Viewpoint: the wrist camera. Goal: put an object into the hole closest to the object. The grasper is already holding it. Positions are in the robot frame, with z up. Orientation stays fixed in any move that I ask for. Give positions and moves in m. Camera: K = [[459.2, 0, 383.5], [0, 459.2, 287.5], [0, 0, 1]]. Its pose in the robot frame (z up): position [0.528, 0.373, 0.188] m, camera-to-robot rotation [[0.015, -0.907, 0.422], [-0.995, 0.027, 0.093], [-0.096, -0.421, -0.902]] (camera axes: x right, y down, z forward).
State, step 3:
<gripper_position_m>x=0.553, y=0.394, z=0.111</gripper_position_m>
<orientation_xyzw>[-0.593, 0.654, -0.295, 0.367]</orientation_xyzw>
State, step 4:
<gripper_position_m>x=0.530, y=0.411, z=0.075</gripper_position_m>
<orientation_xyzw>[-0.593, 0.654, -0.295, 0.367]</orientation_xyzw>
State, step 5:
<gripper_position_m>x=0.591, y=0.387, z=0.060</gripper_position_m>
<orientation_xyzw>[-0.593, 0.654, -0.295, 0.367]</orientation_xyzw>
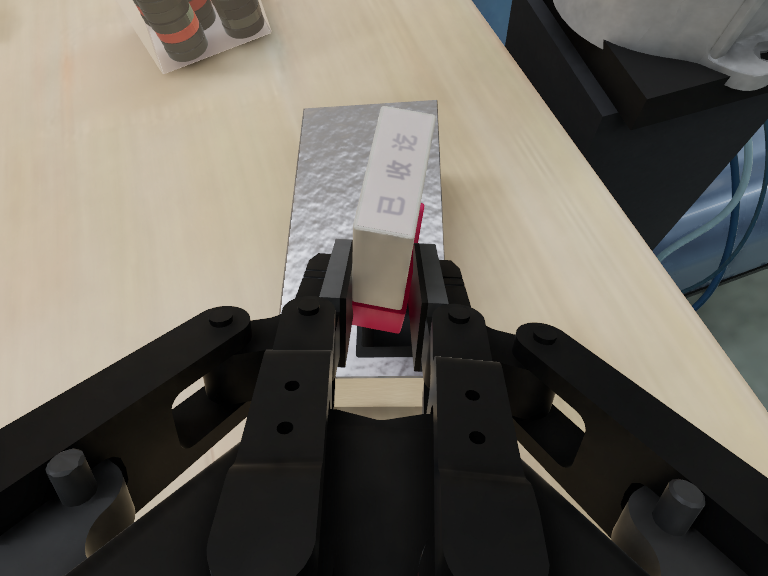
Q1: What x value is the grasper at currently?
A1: 0.591
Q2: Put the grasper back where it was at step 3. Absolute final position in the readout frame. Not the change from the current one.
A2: x=0.553, y=0.394, z=0.111
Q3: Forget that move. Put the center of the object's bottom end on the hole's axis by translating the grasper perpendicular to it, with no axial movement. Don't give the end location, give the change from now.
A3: x=0.000, y=0.000, z=0.000
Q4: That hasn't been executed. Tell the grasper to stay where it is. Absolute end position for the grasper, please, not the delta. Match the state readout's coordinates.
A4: x=0.591, y=0.387, z=0.060
